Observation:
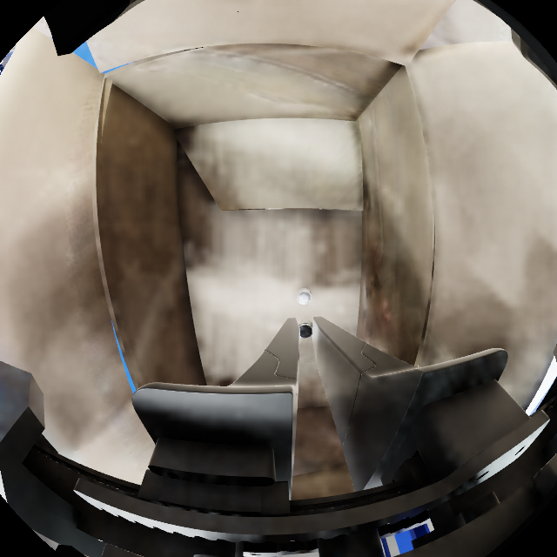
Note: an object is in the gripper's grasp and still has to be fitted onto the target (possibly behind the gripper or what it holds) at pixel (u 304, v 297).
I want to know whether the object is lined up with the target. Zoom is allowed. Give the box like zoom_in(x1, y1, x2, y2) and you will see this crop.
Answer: zoom_in(240, 270, 340, 370)
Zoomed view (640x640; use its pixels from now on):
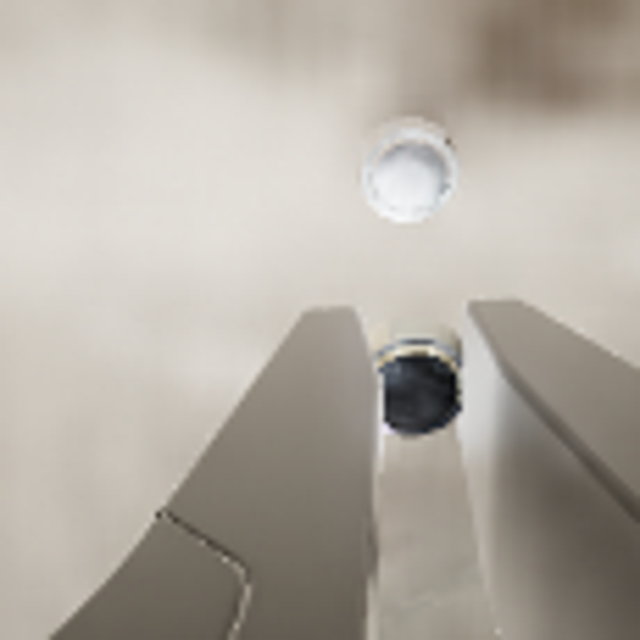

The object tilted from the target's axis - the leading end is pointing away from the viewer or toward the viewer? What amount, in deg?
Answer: Hard to tell from this view: probably between 23 deg toward and 10 deg away. A closer look or another angle would help.

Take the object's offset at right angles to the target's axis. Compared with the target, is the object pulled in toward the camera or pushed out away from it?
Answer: Pushed out

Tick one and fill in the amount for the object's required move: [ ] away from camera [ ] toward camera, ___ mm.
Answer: Toward camera, 4.7 mm

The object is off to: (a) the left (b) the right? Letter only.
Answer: a

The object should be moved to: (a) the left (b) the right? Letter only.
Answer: b

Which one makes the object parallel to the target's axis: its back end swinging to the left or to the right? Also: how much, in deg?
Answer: Can't tell exactly from this view: probably between 10 deg left and 20 deg right. I'd look again from closer, or from another side.
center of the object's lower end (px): (407, 366)
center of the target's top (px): (411, 177)
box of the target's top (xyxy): [361, 129, 460, 224]
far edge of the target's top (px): (423, 223)
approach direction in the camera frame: [-0.01, -0.26, 0.97]
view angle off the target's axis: 20 deg
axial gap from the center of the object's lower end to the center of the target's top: 24.6 mm
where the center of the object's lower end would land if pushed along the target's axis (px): (378, 240)
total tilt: 4 deg
